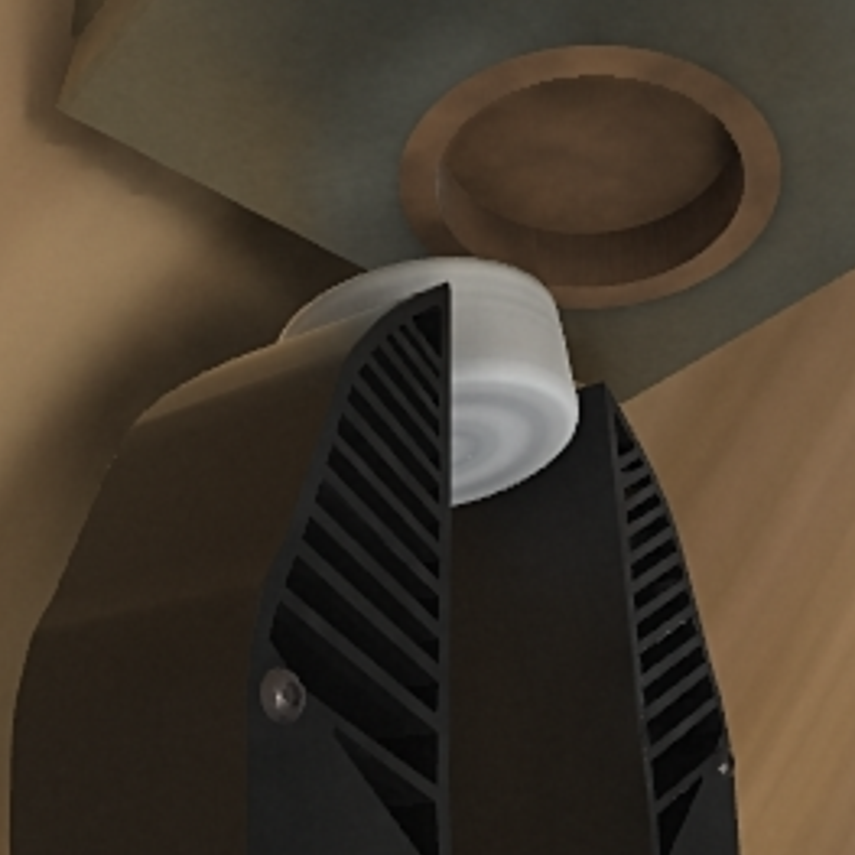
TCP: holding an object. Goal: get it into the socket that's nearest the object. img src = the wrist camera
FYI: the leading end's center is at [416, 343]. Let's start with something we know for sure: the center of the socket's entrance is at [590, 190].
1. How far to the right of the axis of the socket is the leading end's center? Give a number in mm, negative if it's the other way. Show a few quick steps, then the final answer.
Leading end at [416, 343], socket at [590, 190]
Gap along the axis ≈ 8.3 mm
Pushed straight in, it lands at [419, 283]
Its miss has a component of 170.0 px left
Scale that way ≈ 9.3 px/mm
Offset = 170.0 / 9.3 = 18.3 mm
Answer: -18.3

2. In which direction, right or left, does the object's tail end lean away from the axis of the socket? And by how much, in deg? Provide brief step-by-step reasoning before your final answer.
Leading end at [416, 343]
10 mm back along its center line: [434, 422]
If it were straight, that would be at [412, 420]
The difference has a component of 21.0 px right
At about 9.54 px/mm, that's 21.0 / 9.54 = 2.2 mm
Its tail end leans asin(2.2 / 10) = 13° that way, so its leading end points left
Answer: 13° right

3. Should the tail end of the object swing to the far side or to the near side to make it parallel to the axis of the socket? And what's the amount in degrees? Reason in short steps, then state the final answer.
If it were straight, the object would be seen about 54° from end-on
It's seen about 58° from end-on
Its tail end leans 58 - 54 = 4° to the far side, so its leading end points to the near side
Answer: 4° to the near side

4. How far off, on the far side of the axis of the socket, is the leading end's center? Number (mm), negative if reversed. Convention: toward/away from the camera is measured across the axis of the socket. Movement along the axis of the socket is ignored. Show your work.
Leading end at [416, 343], socket at [590, 190]
Gap along the axis ≈ 8.3 mm
Pushed straight in, it lands at [419, 283]
Its miss has a component of 94.4 px to the far side
Scale that way ≈ 6.08 px/mm
Offset = 94.4 / 6.08 = 15.5 mm
Answer: 15.5

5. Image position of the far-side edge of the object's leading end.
[421, 412]

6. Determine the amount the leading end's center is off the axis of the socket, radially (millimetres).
24.0
